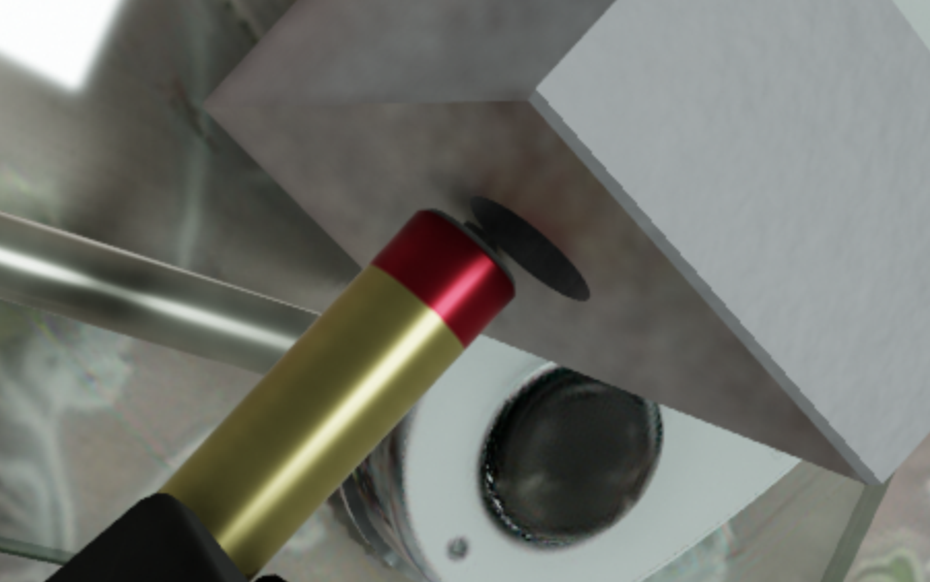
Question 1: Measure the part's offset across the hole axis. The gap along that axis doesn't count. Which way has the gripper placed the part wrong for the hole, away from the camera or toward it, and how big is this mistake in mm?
Away from the camera, 4 mm.
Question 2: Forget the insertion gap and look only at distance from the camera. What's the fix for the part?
Move it toward the camera.
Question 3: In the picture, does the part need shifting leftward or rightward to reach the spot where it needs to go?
It needs shifting rightward.
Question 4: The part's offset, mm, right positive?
-3 mm
